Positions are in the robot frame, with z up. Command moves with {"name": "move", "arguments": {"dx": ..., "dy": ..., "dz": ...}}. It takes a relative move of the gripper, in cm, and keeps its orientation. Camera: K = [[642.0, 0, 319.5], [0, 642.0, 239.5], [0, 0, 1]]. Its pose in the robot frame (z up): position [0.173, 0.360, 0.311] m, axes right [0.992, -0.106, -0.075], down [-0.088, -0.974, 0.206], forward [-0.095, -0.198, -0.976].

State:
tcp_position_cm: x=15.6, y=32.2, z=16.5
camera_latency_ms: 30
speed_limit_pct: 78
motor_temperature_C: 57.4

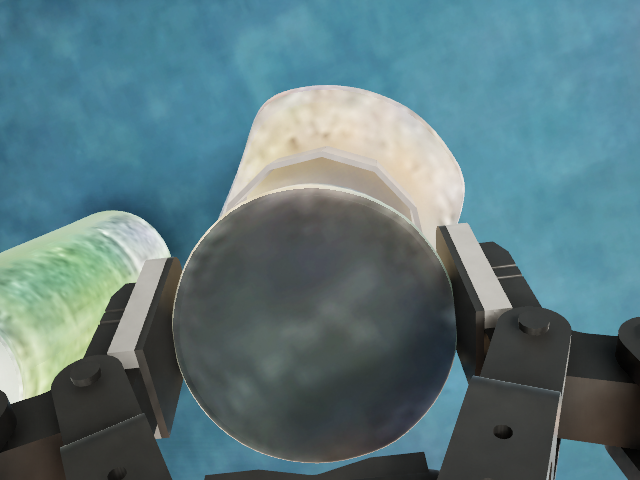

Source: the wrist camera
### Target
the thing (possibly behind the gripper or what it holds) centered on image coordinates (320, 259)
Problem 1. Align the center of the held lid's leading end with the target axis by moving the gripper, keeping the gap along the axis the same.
{"name": "move", "arguments": {"dx": 0.2, "dy": 1.0, "dz": 0.0}}
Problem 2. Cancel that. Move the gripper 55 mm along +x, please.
{"name": "move", "arguments": {"dx": 5.5, "dy": 0.0, "dz": 0.0}}
